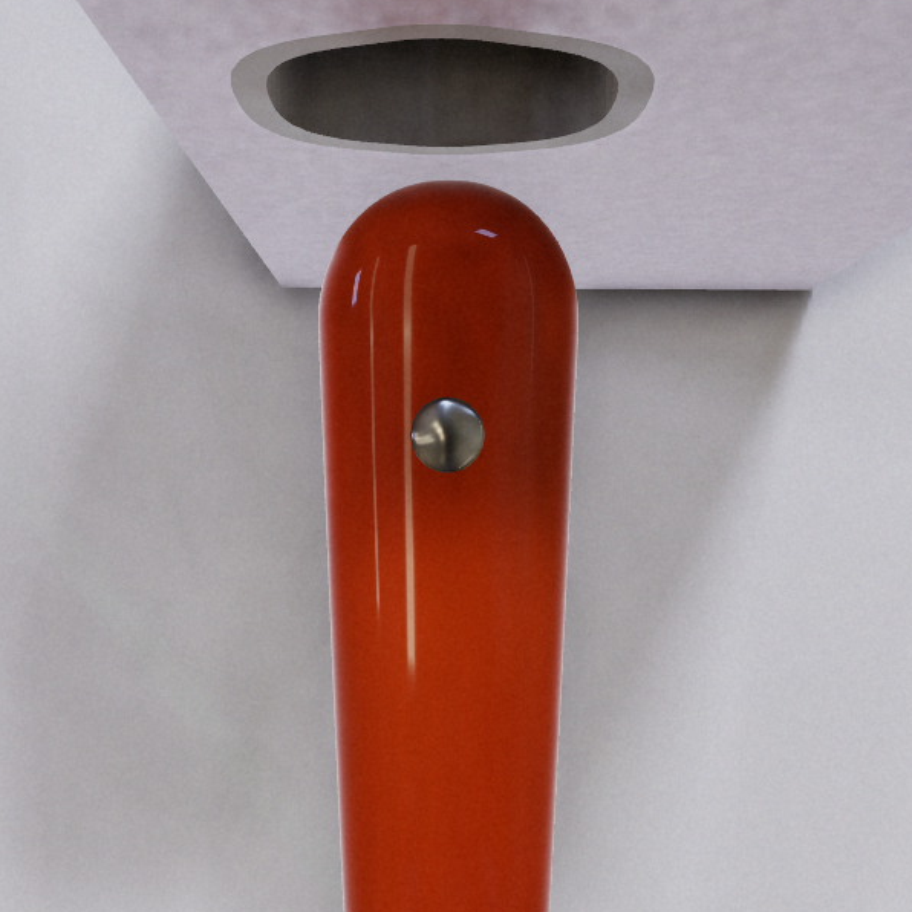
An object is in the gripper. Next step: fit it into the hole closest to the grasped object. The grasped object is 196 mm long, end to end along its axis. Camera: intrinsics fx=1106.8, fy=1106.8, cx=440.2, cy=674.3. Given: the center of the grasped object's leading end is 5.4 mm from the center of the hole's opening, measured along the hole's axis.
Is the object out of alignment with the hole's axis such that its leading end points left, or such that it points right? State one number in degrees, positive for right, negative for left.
0

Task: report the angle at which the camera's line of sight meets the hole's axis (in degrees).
71°

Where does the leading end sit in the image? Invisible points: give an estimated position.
(448, 182)

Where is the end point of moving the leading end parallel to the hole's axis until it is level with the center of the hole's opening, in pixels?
(449, 97)

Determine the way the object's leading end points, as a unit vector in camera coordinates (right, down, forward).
[0.00, -0.98, -0.22]

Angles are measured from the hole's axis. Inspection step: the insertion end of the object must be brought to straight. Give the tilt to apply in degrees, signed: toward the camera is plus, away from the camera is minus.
-4°

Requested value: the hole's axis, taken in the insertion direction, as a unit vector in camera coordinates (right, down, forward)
[0.01, -0.99, -0.14]
